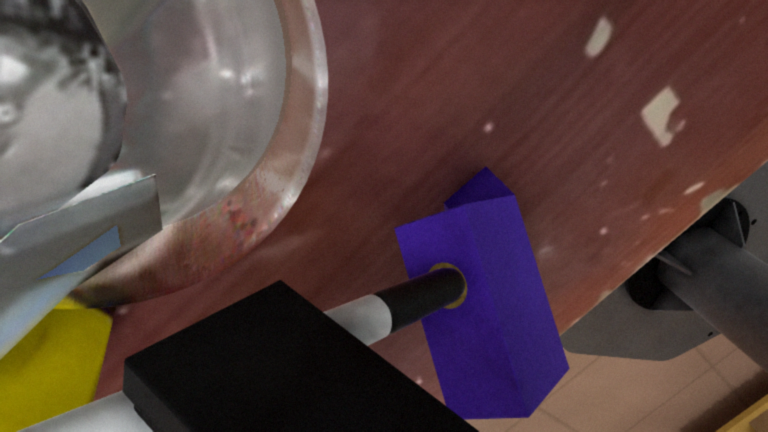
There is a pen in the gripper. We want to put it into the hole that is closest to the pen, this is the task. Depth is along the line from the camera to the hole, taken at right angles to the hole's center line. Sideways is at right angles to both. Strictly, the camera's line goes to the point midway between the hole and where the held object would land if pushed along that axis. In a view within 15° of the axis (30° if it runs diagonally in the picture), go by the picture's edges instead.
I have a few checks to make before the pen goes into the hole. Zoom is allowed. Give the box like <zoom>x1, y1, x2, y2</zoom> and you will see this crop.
<zoom>330, 200, 510, 380</zoom>
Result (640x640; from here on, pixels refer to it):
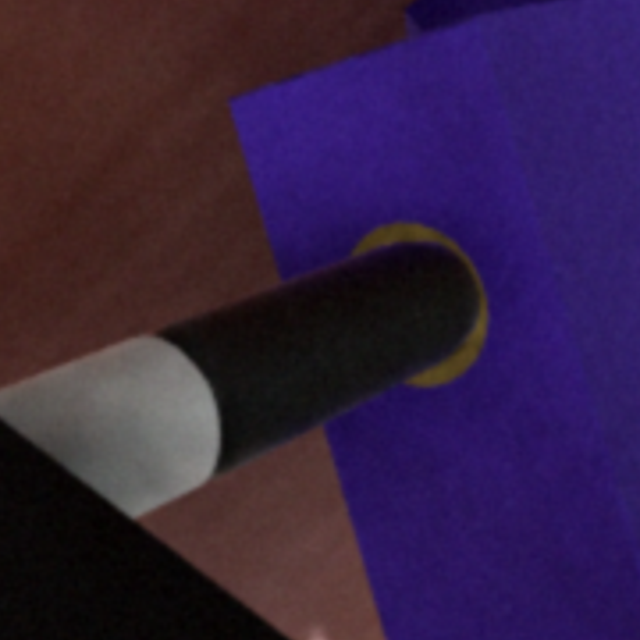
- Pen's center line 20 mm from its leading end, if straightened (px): (294, 355)
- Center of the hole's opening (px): (412, 304)
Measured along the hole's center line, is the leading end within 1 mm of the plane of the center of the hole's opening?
No
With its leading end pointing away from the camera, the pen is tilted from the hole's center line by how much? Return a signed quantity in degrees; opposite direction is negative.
-8.8
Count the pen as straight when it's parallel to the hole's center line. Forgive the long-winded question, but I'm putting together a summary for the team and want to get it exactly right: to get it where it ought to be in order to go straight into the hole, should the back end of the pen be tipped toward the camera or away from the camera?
Toward
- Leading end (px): (443, 290)
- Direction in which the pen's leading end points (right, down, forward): [0.69, -0.17, 0.70]
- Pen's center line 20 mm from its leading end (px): (261, 370)
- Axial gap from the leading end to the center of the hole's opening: 7.2 mm
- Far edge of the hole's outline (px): (361, 327)
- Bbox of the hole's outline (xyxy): [355, 238, 472, 370]
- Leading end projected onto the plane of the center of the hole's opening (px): (489, 270)
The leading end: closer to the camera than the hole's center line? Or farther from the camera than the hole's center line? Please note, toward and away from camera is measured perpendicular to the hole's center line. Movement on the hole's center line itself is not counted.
Closer
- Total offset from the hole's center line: 7.6 mm
